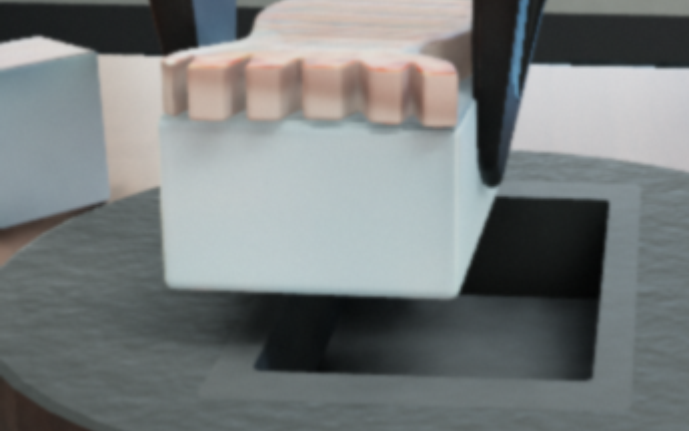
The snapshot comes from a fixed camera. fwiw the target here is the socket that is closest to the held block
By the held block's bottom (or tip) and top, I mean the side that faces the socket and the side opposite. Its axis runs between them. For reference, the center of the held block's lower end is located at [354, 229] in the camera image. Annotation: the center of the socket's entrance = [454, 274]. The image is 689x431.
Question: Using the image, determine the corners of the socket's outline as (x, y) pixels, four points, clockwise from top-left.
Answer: [348, 191], [609, 199], [592, 381], [251, 370]
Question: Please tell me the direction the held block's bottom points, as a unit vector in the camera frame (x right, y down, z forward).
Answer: [-0.04, 0.95, 0.31]
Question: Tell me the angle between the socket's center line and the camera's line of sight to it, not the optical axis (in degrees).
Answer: 70
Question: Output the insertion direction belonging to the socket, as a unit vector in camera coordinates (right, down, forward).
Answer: [-0.03, 0.92, 0.39]
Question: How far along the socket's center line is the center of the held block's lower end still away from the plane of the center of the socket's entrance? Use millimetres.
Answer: 5.6 mm
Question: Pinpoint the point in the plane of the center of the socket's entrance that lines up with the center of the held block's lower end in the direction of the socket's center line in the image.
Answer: [355, 267]
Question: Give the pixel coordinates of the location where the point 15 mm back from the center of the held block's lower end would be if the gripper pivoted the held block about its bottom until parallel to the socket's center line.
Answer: [350, 127]
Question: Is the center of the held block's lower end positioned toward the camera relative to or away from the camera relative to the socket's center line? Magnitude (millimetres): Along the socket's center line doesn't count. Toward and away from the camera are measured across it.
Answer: 3.5 mm away
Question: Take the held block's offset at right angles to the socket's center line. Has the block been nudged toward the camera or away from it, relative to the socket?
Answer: Away from it
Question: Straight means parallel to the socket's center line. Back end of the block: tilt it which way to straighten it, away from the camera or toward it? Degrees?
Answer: Toward the camera, 4°
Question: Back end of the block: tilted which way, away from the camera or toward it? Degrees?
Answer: Away from the camera, 4°
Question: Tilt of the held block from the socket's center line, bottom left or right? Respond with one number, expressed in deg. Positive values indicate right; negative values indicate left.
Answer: -1
